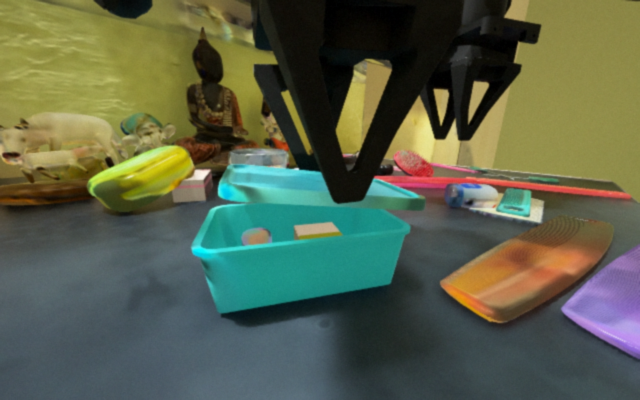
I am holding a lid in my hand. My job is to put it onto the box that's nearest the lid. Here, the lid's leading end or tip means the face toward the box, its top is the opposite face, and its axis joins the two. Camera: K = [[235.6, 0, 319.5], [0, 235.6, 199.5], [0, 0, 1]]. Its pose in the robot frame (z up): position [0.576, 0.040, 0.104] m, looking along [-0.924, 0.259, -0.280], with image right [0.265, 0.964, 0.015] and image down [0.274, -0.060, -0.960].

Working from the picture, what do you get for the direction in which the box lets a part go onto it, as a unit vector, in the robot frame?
[0.00, 0.00, -1.00]
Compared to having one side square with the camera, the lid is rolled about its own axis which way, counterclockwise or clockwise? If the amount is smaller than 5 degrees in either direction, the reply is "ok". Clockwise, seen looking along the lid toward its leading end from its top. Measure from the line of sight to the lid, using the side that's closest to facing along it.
Counterclockwise
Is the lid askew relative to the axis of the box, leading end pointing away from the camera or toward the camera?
Toward
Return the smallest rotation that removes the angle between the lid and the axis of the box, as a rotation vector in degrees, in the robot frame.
[7, 0, 0]
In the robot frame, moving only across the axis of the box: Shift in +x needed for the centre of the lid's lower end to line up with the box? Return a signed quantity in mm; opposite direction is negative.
5.2
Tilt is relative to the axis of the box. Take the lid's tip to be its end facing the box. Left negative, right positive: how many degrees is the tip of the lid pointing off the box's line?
-7°
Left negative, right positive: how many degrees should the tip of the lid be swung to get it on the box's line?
7°
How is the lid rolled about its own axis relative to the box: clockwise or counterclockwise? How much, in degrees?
Counterclockwise, 1 degree
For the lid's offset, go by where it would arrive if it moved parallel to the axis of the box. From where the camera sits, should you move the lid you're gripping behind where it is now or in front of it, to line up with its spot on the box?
In front
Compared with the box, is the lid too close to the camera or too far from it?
Too far
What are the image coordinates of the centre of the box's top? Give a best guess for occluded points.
(302, 216)
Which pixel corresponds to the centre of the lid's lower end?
(319, 189)
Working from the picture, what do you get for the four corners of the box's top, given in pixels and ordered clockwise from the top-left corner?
(211, 205), (362, 196), (420, 230), (184, 256)
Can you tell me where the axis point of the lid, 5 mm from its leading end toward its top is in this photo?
(321, 181)
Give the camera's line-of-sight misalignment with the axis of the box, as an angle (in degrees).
70 degrees
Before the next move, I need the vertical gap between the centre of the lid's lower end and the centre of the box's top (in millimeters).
14.1 mm
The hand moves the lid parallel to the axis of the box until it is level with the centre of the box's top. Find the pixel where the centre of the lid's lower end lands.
(319, 211)
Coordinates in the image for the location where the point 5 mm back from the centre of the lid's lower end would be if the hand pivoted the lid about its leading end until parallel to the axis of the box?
(320, 181)
